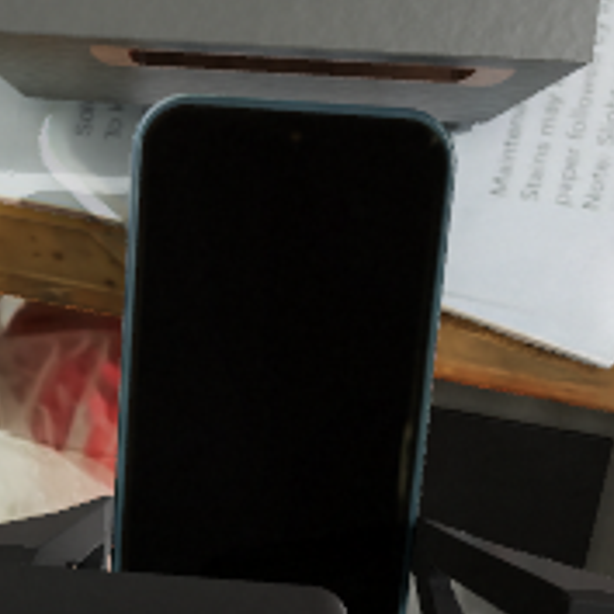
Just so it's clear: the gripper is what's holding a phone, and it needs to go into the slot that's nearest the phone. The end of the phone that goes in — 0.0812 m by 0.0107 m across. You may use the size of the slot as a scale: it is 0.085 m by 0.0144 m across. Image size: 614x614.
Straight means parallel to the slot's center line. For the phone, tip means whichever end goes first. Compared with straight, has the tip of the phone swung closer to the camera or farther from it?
closer
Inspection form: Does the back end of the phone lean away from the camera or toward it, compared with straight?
The back end leans 2° away from the camera.
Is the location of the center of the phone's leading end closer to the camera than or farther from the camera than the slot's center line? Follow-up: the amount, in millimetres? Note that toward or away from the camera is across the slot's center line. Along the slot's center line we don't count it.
Hard to tell from this view: somewhere between 4 mm closer and 10 mm farther. I'd look again from closer, or from another side.
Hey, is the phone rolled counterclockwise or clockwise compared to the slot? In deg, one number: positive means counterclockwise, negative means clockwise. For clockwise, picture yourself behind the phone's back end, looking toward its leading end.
-1
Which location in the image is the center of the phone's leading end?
(296, 102)
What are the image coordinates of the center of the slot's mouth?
(298, 66)
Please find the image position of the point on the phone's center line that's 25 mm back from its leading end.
(288, 203)
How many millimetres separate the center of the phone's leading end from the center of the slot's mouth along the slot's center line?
9 mm
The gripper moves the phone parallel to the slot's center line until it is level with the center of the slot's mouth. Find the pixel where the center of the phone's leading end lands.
(299, 66)
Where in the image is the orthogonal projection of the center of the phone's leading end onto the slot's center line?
(295, 102)
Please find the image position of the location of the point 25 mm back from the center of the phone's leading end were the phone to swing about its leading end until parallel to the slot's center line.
(288, 202)
